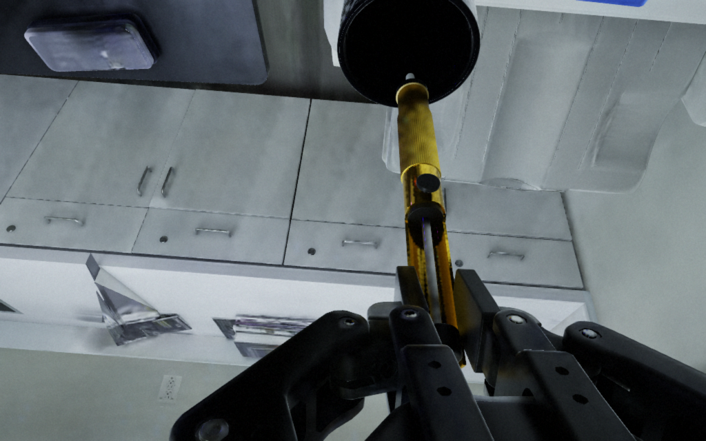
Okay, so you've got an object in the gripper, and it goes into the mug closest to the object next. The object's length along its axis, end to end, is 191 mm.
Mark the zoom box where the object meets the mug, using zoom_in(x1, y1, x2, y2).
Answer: zoom_in(290, 0, 510, 220)
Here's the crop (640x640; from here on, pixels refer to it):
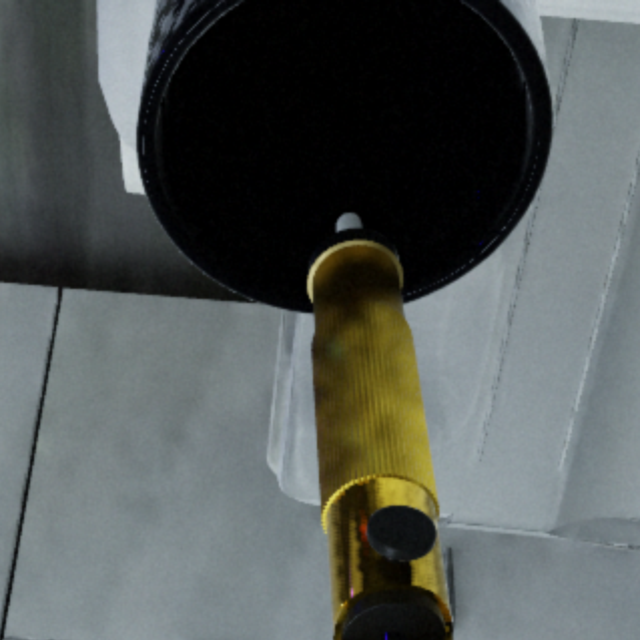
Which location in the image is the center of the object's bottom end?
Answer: (348, 223)
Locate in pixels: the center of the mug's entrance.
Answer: (339, 160)
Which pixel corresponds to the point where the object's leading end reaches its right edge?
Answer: (361, 222)
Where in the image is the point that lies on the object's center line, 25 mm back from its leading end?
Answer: (355, 286)
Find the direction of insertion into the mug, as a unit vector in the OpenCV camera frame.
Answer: [0.08, -0.83, 0.55]
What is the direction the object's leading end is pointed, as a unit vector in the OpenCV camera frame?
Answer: [0.03, -0.75, 0.66]
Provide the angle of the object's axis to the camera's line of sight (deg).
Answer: 30
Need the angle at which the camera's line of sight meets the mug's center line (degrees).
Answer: 35
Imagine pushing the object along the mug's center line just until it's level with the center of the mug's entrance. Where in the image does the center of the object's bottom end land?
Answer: (348, 218)
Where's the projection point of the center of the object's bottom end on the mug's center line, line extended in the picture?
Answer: (339, 164)
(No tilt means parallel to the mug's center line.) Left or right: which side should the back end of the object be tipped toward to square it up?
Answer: Left
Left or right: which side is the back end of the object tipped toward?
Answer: Right
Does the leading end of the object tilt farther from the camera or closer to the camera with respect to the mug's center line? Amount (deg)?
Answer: 8° farther
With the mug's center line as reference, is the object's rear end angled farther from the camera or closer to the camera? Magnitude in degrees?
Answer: 8° closer
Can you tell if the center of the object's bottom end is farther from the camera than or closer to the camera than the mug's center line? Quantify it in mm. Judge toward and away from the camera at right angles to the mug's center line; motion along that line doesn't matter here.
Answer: 14.9 mm farther
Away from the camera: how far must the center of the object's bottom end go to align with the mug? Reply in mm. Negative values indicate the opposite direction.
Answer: -14.9
